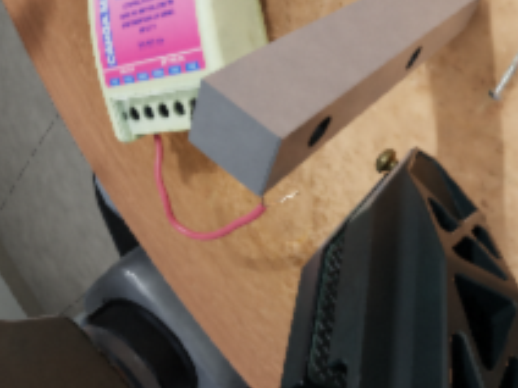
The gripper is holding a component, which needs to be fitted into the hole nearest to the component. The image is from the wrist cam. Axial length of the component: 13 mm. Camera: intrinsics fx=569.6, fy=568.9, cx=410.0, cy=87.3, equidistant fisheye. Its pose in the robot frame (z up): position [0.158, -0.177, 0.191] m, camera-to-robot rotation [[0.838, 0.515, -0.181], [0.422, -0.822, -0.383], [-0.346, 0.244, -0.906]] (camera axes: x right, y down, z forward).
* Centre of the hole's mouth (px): (319, 131)
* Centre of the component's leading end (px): (379, 156)
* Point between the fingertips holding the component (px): (403, 171)
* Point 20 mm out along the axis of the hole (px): (402, 189)
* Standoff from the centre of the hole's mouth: 11.7 mm
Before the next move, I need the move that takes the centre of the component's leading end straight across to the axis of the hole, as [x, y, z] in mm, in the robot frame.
[0.0, 0.8, 6.9]
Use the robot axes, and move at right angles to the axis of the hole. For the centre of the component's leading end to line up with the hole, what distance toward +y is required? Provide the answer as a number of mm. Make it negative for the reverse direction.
+0.8
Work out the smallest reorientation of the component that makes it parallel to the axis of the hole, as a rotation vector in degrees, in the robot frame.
[0, 2, 0]
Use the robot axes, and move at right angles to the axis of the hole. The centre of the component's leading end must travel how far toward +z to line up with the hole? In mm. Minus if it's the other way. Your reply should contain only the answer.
+6.9
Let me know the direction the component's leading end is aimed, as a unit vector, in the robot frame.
[-1.00, 0.04, -0.04]
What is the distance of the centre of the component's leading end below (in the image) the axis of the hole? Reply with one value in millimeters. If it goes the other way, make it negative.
-2.9
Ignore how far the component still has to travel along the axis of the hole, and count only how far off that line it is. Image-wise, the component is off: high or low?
High
